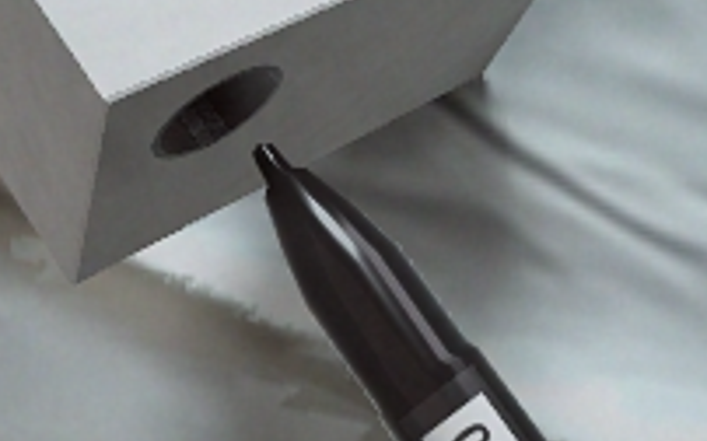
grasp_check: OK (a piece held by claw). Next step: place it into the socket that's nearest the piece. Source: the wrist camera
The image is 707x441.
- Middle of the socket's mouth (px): x=218, y=113
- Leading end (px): x=256, y=143
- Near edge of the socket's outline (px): x=204, y=93
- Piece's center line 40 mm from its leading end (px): x=439, y=396
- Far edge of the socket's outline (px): x=231, y=130
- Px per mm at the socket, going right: 7.8
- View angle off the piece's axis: 73 degrees
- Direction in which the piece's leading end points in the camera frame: [-0.60, -0.78, 0.18]
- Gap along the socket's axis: 6.3 mm
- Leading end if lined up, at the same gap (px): x=245, y=151
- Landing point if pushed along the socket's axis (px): x=229, y=105
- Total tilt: 1 degree
